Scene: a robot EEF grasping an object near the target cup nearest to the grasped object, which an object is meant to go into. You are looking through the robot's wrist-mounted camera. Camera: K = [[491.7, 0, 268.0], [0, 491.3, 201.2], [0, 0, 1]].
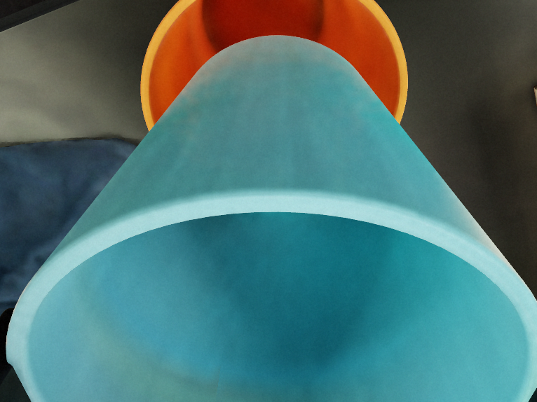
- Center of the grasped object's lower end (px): [277, 129]
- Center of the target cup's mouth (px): [275, 106]
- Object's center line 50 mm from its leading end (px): [275, 249]
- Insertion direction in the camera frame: [-0.05, -0.63, 0.78]
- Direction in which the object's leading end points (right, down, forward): [0.02, -0.61, 0.79]
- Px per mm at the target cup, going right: 3.4
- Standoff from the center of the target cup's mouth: 8.9 mm
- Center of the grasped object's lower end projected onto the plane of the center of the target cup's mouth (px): [275, 114]
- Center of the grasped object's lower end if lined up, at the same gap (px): [277, 121]
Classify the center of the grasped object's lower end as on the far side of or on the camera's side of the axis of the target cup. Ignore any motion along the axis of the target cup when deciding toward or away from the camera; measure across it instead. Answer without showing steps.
Far side
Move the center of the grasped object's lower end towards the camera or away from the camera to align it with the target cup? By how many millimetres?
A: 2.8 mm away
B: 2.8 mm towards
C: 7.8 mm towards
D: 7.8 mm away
B
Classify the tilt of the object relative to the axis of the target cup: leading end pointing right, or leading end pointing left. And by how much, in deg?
Right, 4 deg
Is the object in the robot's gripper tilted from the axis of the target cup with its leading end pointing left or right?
Right
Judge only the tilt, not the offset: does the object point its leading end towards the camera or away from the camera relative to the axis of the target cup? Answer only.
Away
